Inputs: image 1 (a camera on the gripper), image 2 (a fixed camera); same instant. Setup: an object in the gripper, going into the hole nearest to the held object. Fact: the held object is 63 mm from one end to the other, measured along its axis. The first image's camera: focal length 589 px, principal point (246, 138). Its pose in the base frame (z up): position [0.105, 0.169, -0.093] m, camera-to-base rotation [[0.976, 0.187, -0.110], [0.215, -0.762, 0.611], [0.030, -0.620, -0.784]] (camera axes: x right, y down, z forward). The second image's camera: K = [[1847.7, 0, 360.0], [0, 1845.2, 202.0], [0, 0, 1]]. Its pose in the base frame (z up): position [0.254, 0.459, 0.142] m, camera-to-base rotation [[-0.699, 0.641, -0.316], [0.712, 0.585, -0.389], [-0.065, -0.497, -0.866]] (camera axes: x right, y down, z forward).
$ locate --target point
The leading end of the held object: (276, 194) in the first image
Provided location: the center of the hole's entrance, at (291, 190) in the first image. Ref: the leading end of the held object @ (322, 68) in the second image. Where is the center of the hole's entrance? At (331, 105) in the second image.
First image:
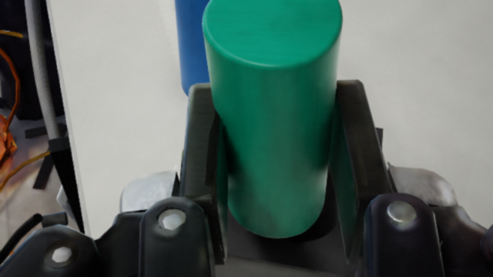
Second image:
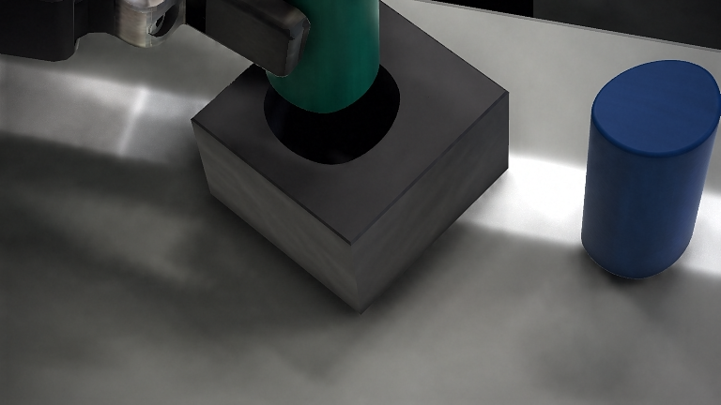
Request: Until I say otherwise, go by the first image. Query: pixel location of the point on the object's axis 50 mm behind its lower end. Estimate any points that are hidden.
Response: (274, 63)

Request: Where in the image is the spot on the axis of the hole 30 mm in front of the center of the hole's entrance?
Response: (302, 124)

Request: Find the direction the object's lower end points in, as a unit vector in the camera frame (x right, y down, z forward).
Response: [0.05, 0.63, 0.78]

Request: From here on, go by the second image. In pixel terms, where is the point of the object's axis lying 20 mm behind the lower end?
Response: (319, 15)

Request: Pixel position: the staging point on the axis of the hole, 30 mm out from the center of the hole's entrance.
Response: (321, 35)

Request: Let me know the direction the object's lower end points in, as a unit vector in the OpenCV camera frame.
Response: [0.02, 0.55, 0.83]

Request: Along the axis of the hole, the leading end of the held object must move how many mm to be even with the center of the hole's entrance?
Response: 6.0 mm

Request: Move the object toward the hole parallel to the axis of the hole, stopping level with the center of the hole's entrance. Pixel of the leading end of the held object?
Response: (324, 81)

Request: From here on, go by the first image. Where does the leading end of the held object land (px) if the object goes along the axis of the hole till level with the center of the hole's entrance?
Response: (275, 206)

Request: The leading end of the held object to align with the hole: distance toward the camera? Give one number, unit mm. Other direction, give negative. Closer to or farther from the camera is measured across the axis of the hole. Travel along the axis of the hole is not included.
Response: -6.1

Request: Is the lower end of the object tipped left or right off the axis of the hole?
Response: Right

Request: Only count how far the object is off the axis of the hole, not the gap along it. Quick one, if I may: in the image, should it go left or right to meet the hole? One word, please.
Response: right

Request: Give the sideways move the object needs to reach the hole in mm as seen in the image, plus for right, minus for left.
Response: +4.0 mm

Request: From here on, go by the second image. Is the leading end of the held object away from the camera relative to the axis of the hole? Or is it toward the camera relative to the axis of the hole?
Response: Away

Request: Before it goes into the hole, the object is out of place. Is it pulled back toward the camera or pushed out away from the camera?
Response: Pushed out
